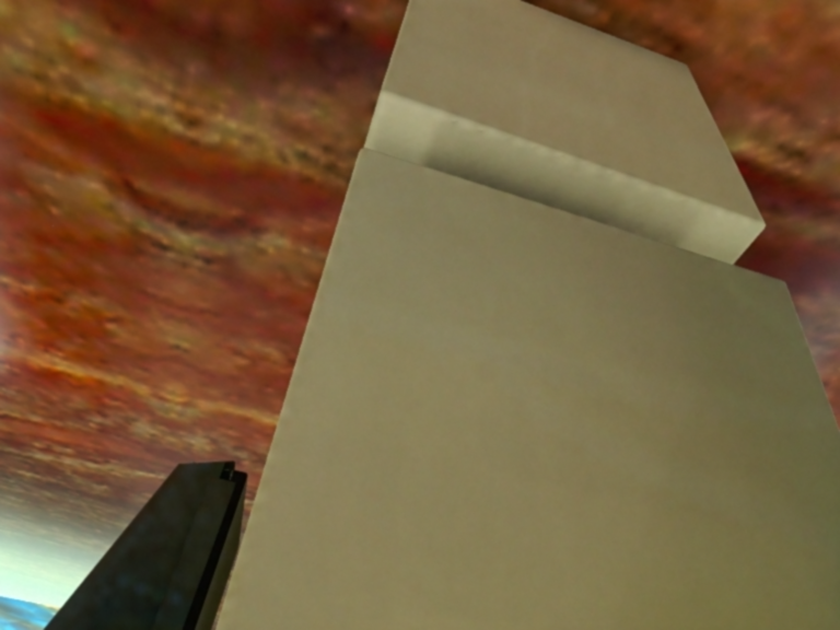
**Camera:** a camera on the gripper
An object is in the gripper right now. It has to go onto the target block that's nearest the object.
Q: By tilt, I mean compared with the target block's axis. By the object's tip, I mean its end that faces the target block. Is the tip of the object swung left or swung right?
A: It's swung right.
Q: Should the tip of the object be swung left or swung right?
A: It should be swung left.
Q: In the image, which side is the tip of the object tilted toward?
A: Right
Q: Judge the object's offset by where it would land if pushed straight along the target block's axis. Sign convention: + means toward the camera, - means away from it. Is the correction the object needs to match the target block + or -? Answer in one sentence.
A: The correction is +.
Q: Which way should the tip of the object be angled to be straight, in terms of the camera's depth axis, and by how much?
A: Away from the camera, 4°
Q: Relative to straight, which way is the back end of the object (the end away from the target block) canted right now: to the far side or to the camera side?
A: Far side
